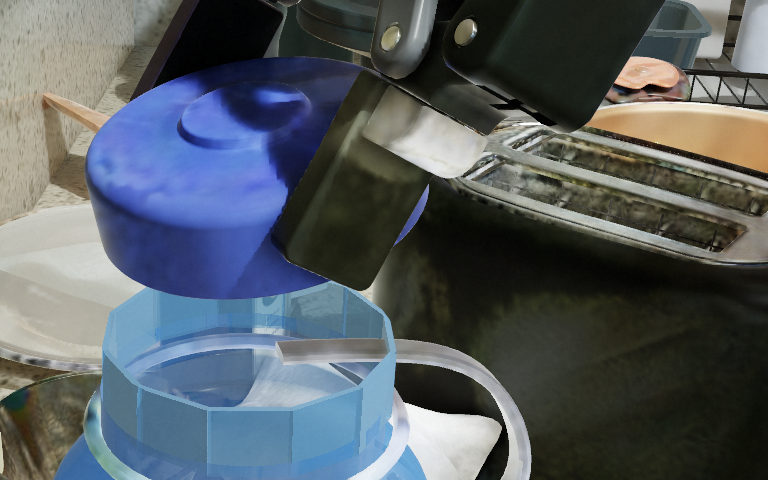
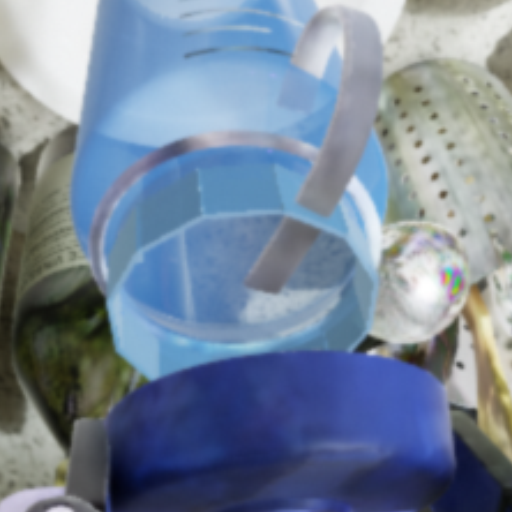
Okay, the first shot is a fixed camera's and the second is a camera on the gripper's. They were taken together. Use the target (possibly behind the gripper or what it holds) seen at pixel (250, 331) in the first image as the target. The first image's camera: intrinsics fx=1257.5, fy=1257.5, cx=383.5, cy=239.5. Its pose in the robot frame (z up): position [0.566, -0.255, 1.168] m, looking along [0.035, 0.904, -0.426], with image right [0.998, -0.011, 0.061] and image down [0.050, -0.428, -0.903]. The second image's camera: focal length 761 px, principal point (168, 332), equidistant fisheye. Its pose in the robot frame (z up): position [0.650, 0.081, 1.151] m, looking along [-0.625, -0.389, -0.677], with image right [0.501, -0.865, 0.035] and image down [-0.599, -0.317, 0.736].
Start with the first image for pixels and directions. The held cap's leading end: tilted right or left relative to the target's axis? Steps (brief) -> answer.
Leading end at (267, 206)
20 mm back along its center line: (246, 123)
If it were straight, that would be at (269, 118)
The difference has a component of 22.3 px left
At about 4.85 px/mm, that's 22.3 / 4.85 = 4.6 mm
Its tail end leans asin(4.6 / 20) = 13° that way, so its leading end points right
=> right
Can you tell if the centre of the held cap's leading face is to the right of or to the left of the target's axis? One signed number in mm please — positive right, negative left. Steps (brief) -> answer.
Leading end at (267, 206), target at (250, 331)
Gap along the axis ≈ 32.5 mm
Pushed straight on, it lands at (264, 337)
Its miss has a component of 14.3 px right
Scale that way ≈ 4.43 px/mm
Offset = 14.3 / 4.43 = 3.2 mm
=> +3.2
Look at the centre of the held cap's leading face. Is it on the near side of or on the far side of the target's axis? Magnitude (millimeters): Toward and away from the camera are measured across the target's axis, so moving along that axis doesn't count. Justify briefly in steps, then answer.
The first image: leading end at (267, 206), target at (250, 331)
The second image: leading end at (277, 421), target at (243, 317)
Let g be the gap along the axis, d the offset away from the first image's camera, and s the offset to the right in the first image
s ≈ 3.2 mm
In the first image it looks 26.9 mm out along the axis: 0.87 g + 0.49 d = 26.9
In the second image it looks 23.0 mm out along the axis: 0.73 g - 0.4 d - 0.56 s = 23.0
Solving: g = 32.5 mm, d = -2.7 mm
=> near side, 2.7 mm
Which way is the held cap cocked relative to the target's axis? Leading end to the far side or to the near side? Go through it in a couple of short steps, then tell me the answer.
If it were straight, the held cap would be seen about 66° from end-on
It's seen about 61° from end-on
Its tail end leans 66 - 61 = 5° to the near side, so its leading end points to the far side
=> far side
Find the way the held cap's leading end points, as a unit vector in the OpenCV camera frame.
[0.16, 0.84, 0.52]
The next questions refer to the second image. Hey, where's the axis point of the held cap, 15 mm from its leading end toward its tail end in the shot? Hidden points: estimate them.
(283, 488)
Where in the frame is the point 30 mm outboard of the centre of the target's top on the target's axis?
(257, 417)
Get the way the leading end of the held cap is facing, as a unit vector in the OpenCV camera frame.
[-0.02, -0.88, 0.47]
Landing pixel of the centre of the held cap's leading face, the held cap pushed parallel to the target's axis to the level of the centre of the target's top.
(260, 311)
